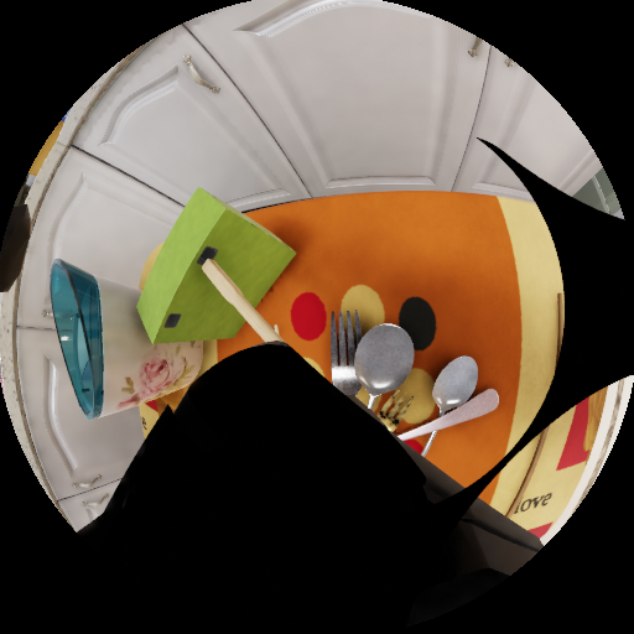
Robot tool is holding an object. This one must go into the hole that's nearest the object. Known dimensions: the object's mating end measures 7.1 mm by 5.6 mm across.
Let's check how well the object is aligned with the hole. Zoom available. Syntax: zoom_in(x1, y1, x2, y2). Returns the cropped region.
zoom_in(130, 210, 260, 340)
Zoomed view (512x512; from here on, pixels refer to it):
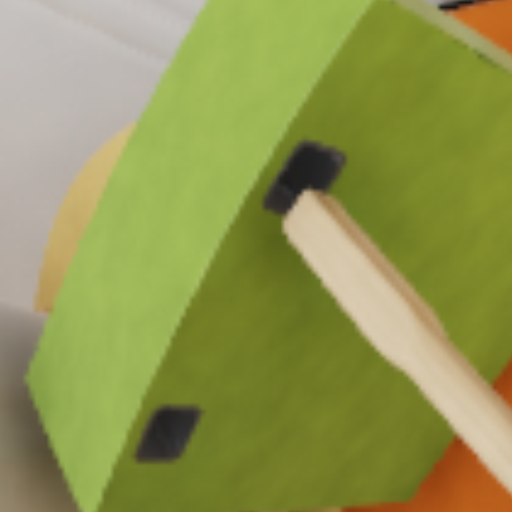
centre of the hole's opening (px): (304, 181)
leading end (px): (304, 209)
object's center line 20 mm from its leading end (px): (378, 298)
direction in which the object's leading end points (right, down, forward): [-0.70, -0.66, 0.26]
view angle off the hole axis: 44 degrees
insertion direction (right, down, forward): [-0.70, -0.66, 0.27]
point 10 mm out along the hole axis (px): (336, 219)
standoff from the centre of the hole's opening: 6.3 mm
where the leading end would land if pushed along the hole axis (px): (285, 185)
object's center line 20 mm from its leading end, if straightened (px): (377, 298)
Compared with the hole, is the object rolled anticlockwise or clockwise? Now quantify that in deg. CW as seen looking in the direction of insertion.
Can't tell exactly from this view: probably between 22 degrees clockwise and 11 degrees anticlockwise. A closer look or another angle would help.
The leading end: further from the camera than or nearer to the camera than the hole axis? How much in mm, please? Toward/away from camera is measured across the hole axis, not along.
1.9 mm nearer
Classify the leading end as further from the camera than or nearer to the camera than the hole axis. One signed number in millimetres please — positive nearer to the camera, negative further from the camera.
1.9
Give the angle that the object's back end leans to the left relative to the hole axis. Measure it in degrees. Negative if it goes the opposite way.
0
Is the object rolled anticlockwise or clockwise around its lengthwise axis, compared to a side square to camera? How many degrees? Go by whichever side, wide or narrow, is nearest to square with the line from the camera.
Can't tell exactly from this view: probably between 9 degrees anticlockwise and 42 degrees anticlockwise. A closer look or another angle would help.
